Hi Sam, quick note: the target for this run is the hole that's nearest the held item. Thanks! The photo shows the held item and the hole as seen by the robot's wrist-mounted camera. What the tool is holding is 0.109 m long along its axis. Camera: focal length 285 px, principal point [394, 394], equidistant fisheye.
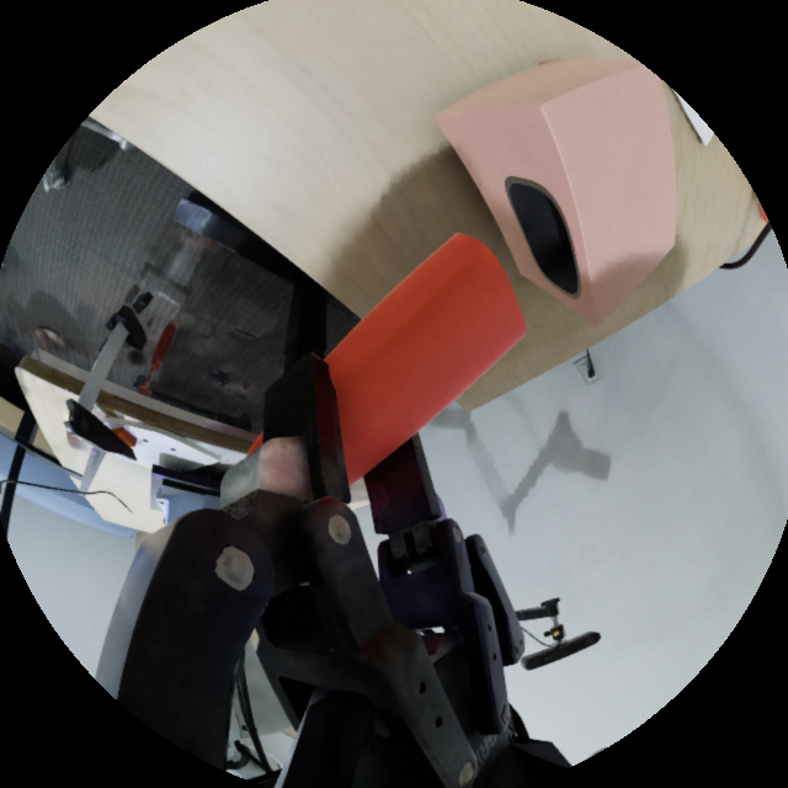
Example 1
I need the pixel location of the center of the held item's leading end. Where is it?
[495, 287]
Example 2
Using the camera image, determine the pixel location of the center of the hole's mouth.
[547, 242]
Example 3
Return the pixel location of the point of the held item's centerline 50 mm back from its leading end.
[372, 401]
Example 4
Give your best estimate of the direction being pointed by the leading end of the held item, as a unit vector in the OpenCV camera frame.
[0.72, -0.67, -0.19]
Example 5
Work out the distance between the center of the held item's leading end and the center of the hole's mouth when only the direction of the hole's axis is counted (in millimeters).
25 mm
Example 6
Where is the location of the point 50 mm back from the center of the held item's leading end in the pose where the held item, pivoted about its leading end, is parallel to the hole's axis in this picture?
[371, 395]
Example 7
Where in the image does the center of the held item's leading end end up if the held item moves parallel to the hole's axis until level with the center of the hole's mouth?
[550, 241]
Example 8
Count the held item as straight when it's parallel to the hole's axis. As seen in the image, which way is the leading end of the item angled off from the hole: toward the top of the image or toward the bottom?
top
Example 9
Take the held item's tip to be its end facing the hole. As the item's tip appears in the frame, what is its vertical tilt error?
Tip tilted up
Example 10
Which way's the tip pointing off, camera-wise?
Away from the camera.
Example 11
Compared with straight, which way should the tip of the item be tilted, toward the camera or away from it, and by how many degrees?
Toward the camera, 5°
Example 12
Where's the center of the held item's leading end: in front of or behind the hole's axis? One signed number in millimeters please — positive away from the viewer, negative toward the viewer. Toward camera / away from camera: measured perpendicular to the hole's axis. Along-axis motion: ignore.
-2
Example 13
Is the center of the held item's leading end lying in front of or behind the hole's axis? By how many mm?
in front, 2 mm
